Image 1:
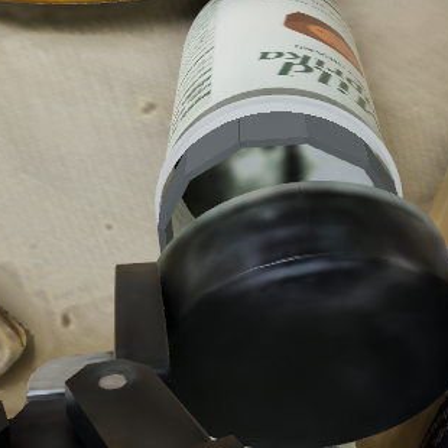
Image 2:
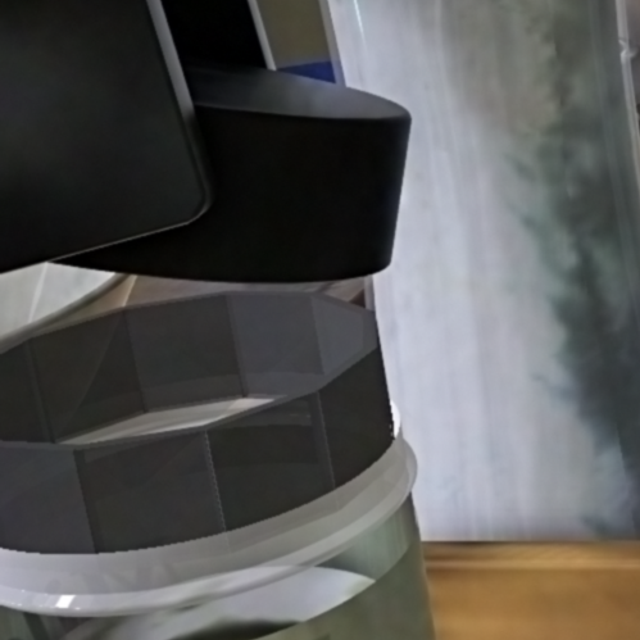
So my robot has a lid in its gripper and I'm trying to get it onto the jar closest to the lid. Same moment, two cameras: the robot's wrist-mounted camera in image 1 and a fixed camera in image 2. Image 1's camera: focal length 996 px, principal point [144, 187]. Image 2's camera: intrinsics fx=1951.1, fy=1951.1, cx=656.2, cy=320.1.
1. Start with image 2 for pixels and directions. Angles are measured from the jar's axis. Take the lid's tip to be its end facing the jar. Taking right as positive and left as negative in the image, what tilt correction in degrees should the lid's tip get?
17.6°
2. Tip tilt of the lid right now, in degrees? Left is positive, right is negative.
+17.6°
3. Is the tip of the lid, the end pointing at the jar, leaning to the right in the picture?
No
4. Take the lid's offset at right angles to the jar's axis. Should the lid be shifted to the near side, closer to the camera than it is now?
Yes
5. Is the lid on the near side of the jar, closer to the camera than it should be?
No
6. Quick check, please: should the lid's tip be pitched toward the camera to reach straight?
No
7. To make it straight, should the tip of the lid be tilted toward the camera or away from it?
The tip should be tilted 3.5° away from the camera.
